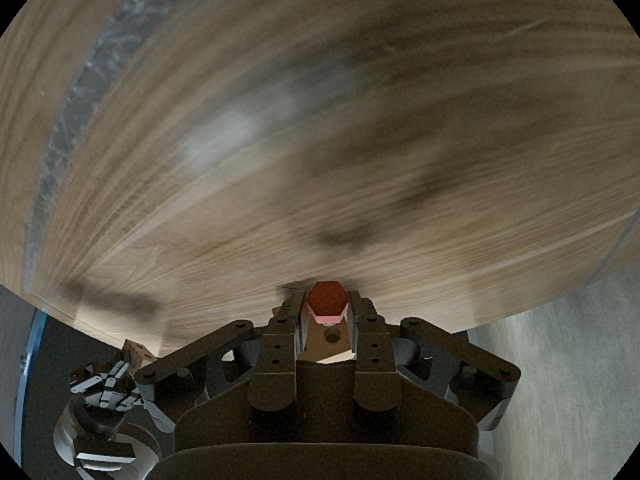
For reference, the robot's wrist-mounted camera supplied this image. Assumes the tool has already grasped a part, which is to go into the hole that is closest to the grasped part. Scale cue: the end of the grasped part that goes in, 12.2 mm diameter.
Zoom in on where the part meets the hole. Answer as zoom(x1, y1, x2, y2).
zoom(270, 280, 370, 380)
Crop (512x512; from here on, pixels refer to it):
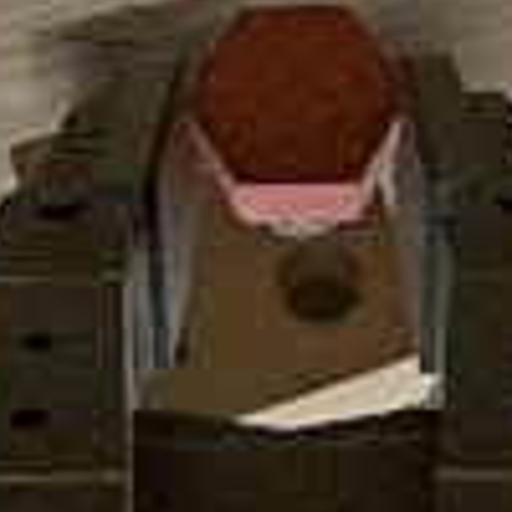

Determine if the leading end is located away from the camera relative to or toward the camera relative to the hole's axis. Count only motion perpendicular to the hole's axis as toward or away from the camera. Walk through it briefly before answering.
Leading end at [301, 195], hole at [319, 282]
Gap along the axis ≈ 30.4 mm
Pushed straight in, it lands at [303, 260]
Its miss has a component of 22.5 px away from the camera
Scale that way ≈ 6.19 px/mm
Offset = 22.5 / 6.19 = 3.6 mm
Answer: Away

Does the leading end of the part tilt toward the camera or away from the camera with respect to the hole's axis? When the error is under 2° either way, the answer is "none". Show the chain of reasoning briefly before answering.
Leading end at [301, 195]
30 mm back along its center line: [296, 106]
If it were straight, that would be at [300, 107]
The difference has a component of 1.1 px away from the camera
At about 8.14 px/mm, that's 1.1 / 8.14 = 0.1 mm
Its tail end leans asin(0.1 / 30) = 0° that way
Answer: none

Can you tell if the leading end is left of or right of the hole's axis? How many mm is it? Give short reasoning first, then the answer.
Leading end at [301, 195], hole at [319, 282]
Gap along the axis ≈ 30.4 mm
Pushed straight in, it lands at [303, 260]
Its miss has a component of 16.0 px left
Scale that way ≈ 6.58 px/mm
Offset = 16.0 / 6.58 = 2.4 mm
Answer: 2.4 mm left

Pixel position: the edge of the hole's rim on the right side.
[362, 282]

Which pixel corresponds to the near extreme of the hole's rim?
[319, 324]

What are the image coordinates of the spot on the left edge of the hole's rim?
[275, 282]

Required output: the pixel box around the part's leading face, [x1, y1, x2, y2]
[256, 153, 348, 238]

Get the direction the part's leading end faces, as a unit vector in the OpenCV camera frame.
[0.05, 0.60, 0.80]
